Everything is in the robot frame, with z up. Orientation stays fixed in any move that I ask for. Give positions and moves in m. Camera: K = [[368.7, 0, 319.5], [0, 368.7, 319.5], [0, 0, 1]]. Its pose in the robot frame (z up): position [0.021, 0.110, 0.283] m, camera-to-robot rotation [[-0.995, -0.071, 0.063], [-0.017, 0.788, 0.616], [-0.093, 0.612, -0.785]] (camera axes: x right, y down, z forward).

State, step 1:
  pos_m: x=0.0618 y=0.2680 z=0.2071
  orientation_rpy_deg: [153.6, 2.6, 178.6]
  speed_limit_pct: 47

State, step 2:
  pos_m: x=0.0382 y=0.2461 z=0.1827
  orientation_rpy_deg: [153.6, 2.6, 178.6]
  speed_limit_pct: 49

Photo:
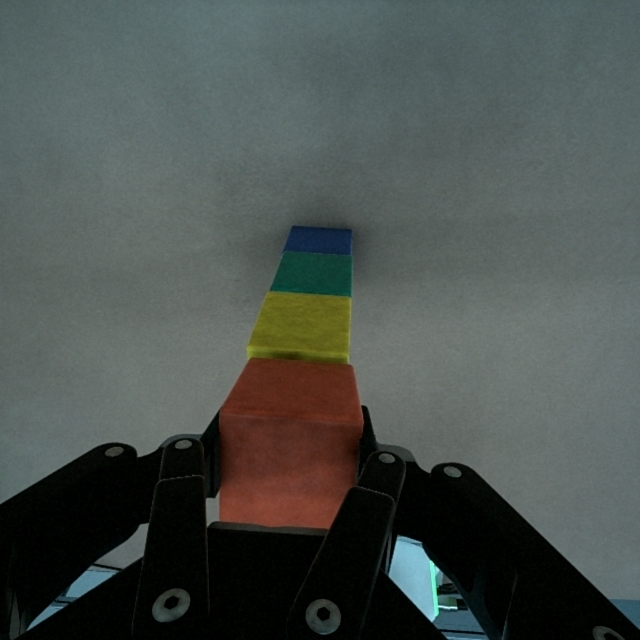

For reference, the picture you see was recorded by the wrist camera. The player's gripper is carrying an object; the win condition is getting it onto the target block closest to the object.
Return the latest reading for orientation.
[153.6, 2.6, 178.6]

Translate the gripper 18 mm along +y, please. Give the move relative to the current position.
x=0.0000 y=0.0180 z=0.0000

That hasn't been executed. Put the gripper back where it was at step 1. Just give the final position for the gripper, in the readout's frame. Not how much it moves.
x=0.0618 y=0.2680 z=0.2071
